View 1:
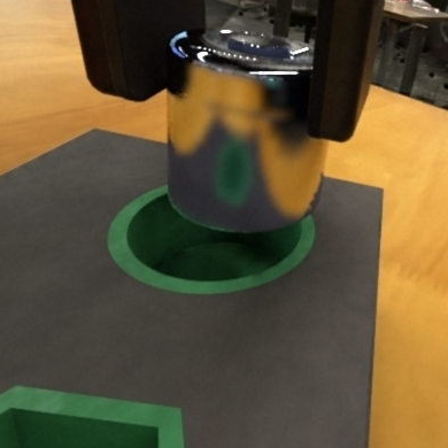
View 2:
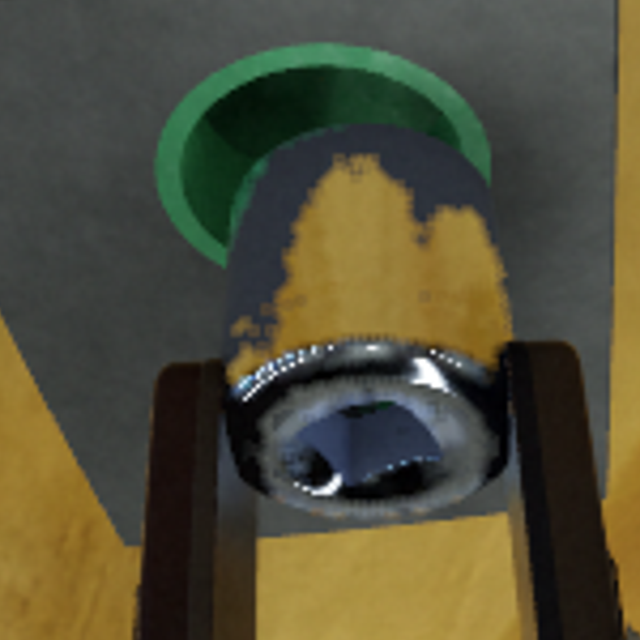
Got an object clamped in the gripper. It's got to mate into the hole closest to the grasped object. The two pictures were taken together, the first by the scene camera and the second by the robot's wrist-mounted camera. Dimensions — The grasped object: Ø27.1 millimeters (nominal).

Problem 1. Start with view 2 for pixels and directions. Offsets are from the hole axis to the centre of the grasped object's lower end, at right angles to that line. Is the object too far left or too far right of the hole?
right
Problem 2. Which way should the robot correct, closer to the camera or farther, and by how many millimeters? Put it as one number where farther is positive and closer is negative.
+1.5 mm
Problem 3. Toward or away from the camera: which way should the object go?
Away from the camera
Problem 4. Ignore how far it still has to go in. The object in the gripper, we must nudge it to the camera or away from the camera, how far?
Away from the camera, 1.5 mm.
